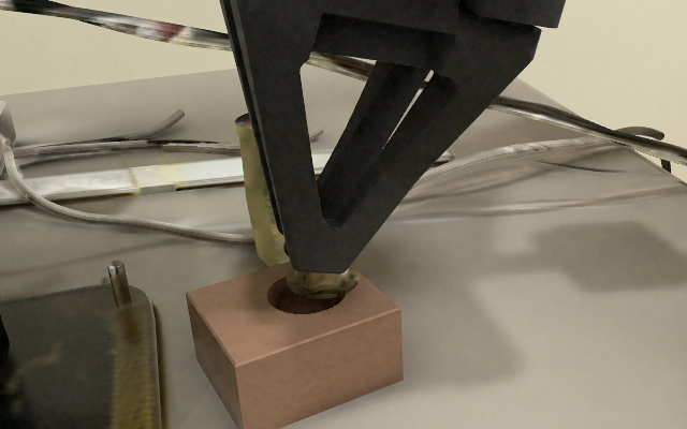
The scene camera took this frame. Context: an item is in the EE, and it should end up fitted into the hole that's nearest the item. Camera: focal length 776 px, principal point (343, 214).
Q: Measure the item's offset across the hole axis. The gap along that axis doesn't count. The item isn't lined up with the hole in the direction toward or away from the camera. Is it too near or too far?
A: Too far
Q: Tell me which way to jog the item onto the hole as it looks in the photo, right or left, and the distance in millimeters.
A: Left, 4.8 millimeters
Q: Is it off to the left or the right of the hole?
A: right
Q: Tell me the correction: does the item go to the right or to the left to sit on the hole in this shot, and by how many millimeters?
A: To the left, 4.8 millimeters
